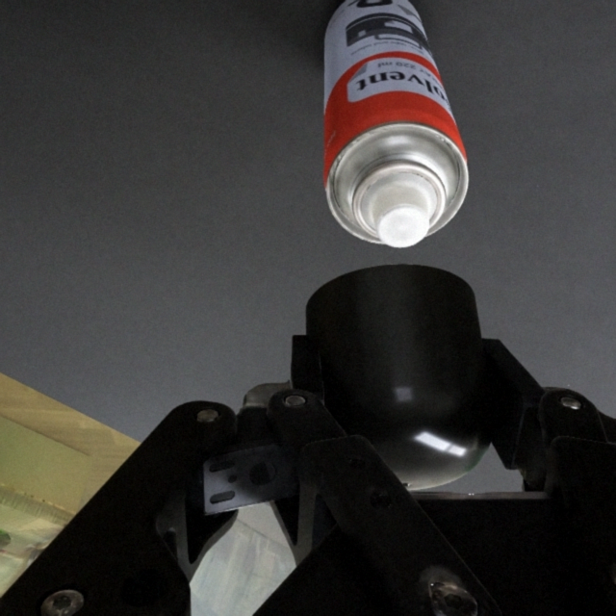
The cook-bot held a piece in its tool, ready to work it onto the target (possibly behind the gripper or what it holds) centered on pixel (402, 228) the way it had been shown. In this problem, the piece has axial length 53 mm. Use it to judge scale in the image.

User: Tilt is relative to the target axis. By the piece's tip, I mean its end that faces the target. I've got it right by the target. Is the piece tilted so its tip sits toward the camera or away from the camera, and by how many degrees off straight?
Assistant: Tip toward the camera, 15°

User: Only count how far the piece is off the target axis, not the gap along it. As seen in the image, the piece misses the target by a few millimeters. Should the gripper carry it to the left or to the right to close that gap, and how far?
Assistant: To the right, 7.7 mm

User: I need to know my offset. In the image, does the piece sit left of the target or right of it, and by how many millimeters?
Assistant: Left of it, 7.7 mm

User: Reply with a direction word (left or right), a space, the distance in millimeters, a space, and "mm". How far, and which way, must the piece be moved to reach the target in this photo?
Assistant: right 7.7 mm

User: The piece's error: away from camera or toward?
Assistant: Away from the camera.
